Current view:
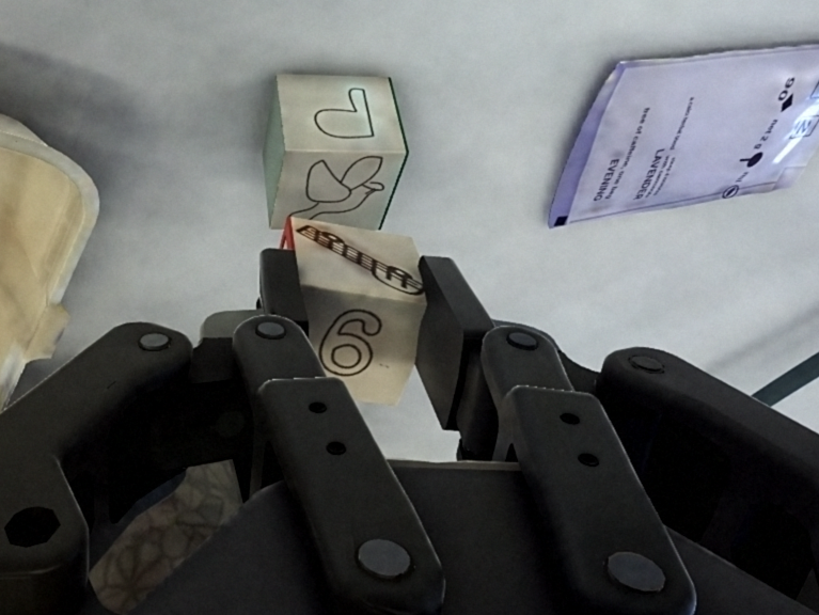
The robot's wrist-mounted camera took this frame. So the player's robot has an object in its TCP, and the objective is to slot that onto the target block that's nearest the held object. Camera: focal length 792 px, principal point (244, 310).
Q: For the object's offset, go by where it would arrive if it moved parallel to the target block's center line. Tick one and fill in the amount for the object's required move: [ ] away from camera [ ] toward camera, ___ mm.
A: Toward camera, 2.3 mm

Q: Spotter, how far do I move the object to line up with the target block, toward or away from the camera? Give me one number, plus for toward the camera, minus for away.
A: +2.3 mm

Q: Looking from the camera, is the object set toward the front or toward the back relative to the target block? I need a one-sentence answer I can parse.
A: It is set toward the back.

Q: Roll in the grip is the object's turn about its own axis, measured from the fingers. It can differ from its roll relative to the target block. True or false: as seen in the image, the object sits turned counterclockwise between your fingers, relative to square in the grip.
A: False

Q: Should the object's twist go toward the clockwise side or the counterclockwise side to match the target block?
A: counterclockwise

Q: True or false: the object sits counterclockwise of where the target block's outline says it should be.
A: False.

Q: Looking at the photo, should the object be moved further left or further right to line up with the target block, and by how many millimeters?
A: Further right, 3.9 mm

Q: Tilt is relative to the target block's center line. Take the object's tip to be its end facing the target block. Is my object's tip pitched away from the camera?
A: Yes.

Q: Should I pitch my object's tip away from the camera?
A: No.

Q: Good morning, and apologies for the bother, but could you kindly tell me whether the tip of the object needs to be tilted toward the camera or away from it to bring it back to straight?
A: Toward
